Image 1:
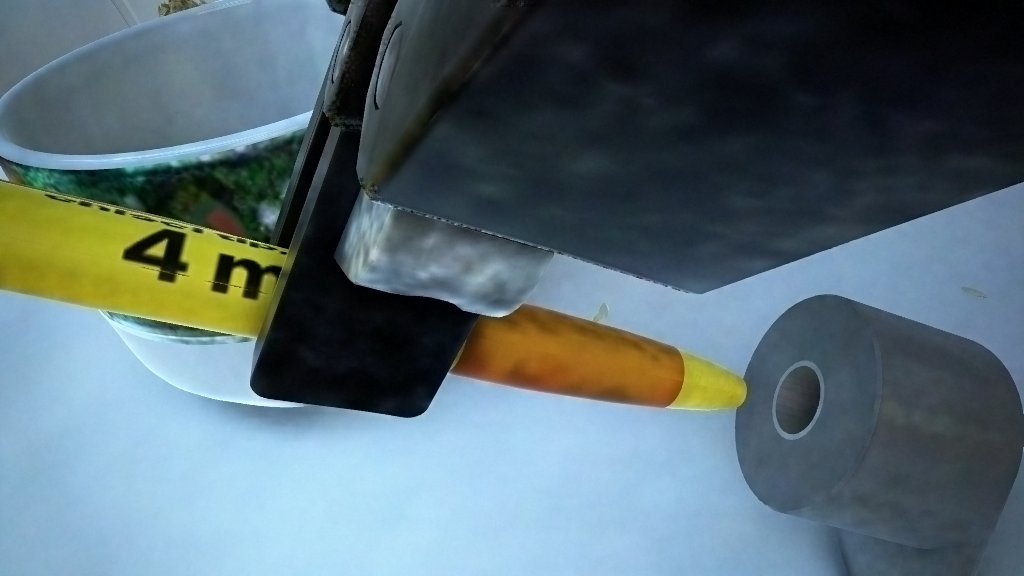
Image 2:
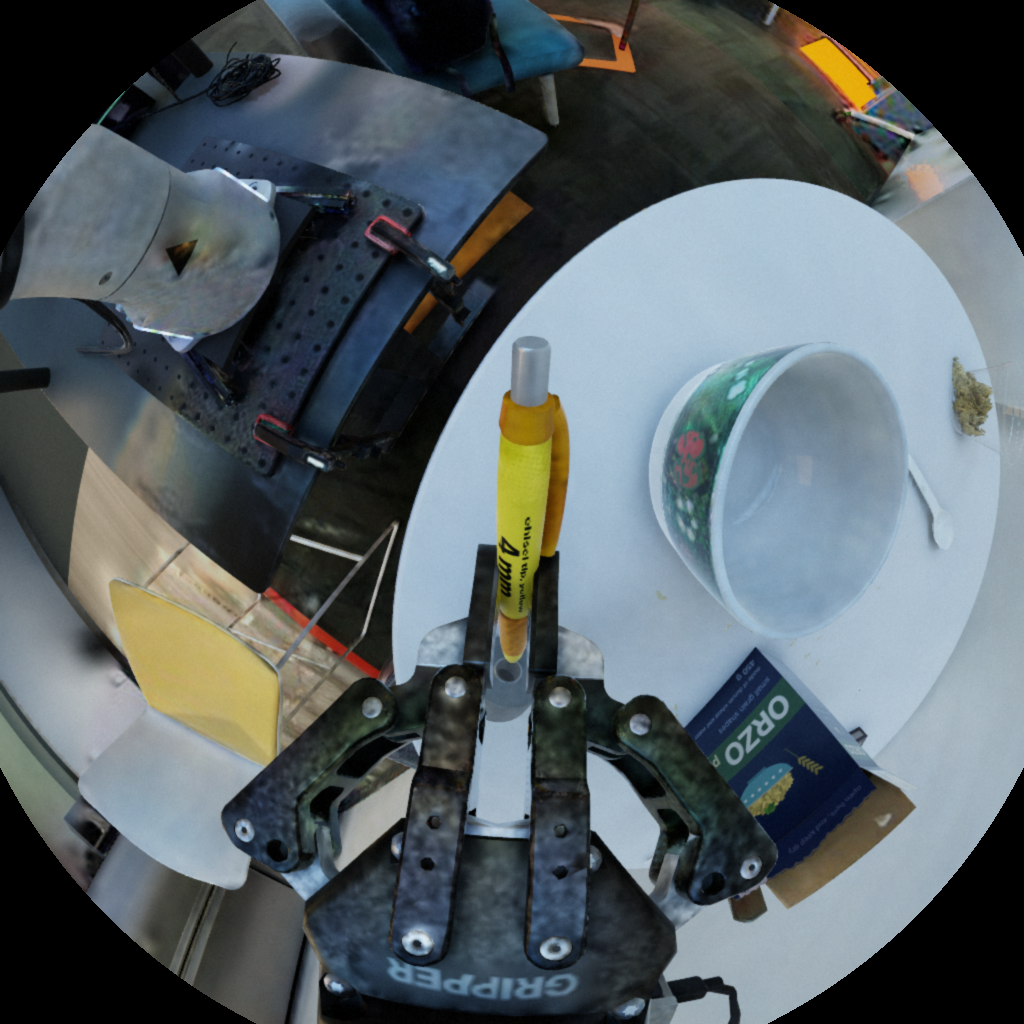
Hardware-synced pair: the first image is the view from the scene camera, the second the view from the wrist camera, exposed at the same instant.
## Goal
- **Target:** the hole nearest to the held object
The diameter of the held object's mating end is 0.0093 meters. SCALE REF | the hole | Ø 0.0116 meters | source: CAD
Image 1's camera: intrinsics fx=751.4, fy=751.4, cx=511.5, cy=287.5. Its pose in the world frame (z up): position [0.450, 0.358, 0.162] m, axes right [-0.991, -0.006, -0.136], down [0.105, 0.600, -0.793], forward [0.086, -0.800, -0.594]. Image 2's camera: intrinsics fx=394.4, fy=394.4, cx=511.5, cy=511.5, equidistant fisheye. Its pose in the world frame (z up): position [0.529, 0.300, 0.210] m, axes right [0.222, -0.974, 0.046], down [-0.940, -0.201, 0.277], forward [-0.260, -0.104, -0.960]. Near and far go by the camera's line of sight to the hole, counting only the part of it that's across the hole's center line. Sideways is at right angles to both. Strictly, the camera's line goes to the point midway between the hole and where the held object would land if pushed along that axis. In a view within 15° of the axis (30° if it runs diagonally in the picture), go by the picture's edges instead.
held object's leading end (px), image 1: [737, 392]
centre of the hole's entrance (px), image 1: [797, 399]
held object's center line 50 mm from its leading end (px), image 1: [457, 333]
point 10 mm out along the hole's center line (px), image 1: [744, 384]
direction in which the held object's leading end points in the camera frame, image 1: [0.89, 0.22, 0.40]
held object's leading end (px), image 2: [512, 658]
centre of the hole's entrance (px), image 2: [508, 670]
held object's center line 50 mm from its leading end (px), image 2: [515, 604]
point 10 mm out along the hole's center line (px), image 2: [513, 662]
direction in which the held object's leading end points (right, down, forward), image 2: [-0.02, 0.67, 0.74]
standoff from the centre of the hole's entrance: 10.4 mm
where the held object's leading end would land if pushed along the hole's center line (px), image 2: [507, 666]
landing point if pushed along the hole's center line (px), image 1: [792, 408]

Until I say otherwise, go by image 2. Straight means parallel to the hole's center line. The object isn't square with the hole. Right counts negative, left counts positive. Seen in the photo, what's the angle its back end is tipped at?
9°

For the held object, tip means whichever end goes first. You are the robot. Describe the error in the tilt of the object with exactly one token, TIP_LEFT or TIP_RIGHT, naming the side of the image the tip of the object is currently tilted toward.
TIP_RIGHT

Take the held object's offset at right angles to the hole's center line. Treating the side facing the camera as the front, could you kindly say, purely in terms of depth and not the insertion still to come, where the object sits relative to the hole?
Behind it

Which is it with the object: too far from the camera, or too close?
Too far from the camera, 1.4 mm.

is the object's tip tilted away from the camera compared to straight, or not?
yes

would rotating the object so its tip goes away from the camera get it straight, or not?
no
